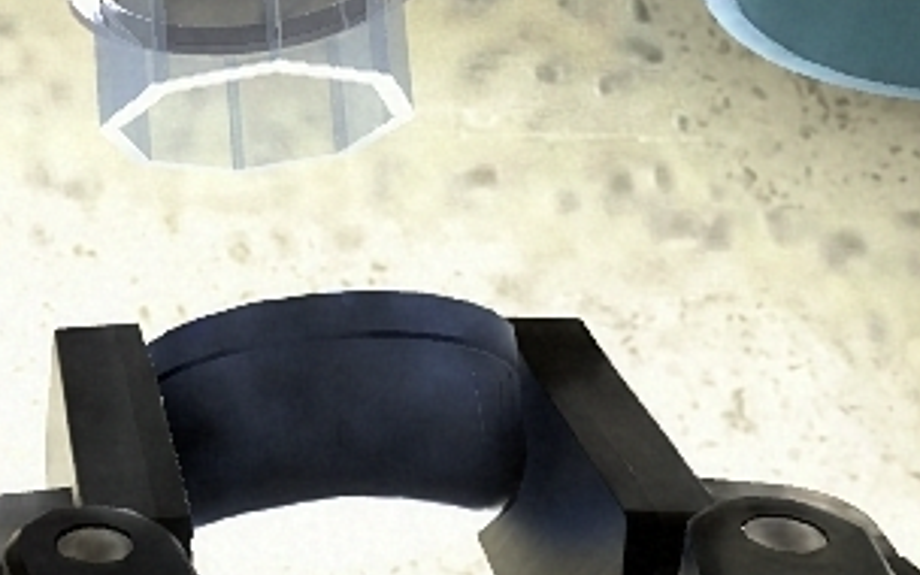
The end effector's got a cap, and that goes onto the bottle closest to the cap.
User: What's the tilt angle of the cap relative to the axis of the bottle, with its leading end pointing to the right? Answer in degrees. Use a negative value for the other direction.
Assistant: -1
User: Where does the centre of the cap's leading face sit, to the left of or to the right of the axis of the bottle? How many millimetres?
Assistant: 3.6 mm right
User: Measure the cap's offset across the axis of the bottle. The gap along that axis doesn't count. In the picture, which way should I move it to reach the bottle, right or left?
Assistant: left
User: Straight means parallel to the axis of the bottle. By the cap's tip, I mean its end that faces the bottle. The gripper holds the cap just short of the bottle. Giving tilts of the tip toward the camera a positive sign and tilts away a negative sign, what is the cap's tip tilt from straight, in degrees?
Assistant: -4°
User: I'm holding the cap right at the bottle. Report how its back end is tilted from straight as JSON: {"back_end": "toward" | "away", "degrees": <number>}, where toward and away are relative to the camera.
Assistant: {"back_end": "toward", "degrees": 4}
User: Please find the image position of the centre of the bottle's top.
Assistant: (256, 124)
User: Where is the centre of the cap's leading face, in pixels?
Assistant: (316, 356)
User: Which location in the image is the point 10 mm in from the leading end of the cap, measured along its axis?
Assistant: (327, 471)
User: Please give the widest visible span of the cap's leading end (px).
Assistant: 389
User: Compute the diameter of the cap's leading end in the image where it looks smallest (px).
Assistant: 119
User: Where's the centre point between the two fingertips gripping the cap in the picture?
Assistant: (306, 425)
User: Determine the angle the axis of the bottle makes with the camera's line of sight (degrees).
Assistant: 69
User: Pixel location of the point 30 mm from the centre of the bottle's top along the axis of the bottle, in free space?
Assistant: (279, 464)
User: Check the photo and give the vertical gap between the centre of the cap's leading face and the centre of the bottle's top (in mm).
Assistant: 21.1
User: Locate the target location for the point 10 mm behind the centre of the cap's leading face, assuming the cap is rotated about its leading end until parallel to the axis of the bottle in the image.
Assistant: (324, 473)
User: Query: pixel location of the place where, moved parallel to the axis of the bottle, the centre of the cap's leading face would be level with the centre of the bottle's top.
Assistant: (299, 119)
